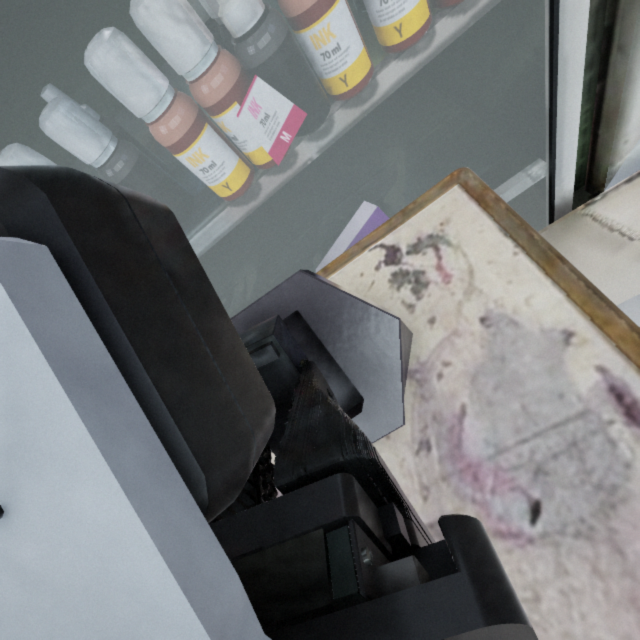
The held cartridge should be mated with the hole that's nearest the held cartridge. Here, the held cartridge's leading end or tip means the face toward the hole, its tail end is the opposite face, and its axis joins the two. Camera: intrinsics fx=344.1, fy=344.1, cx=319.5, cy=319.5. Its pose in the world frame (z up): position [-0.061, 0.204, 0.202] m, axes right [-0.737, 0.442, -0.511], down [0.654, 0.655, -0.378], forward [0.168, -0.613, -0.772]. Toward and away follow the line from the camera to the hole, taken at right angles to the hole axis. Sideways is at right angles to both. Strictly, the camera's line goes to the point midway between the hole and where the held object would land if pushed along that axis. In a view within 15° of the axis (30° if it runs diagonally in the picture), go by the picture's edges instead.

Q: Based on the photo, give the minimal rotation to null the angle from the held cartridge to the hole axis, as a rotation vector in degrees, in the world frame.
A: [15, -4, 3]
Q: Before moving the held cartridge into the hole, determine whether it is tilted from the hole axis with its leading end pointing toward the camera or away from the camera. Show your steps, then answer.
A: Leading end at (284, 378)
20 mm back along its center line: (280, 405)
If it were straight, that would be at (274, 393)
The difference has a component of 8.1 px away from the camera
At about 2.38 px/mm, that's 8.1 / 2.38 = 3.4 mm
Its tail end leans asin(3.4 / 20) = 10° that way, so its leading end points toward the camera
=> Toward
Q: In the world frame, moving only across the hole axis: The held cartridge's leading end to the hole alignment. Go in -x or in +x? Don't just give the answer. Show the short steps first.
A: Move right ≈ 9.4 mm, along [-0.32, 0.72, -0.61]
Move away from the camera ≈ -3.2 mm, along [0.95, 0.25, -0.21]
x: 9.4 × -0.32 + -3.2 × 0.95 = -6.0 mm
=> -x
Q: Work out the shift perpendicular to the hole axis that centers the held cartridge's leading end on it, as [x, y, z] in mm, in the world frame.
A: [-6.1, 6.0, -5.1]
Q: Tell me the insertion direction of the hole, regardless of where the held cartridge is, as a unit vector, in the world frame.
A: [0.00, -0.65, -0.76]
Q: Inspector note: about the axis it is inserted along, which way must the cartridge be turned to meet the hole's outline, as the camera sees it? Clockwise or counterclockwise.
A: counterclockwise
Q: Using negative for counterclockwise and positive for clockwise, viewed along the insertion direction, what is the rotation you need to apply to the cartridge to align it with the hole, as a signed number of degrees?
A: -8°
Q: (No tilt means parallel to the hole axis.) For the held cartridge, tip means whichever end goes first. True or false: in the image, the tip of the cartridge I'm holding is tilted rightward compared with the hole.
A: False
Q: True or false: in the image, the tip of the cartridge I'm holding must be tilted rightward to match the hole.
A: True
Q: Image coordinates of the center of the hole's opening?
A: (308, 377)
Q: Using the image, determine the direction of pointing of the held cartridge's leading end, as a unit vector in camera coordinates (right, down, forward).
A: [-0.01, -0.39, 0.92]
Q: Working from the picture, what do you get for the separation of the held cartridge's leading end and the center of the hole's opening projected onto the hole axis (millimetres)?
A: 8.4
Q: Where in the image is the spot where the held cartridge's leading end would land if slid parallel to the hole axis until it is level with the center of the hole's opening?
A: (288, 372)
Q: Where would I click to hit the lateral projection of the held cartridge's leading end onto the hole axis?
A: (306, 382)
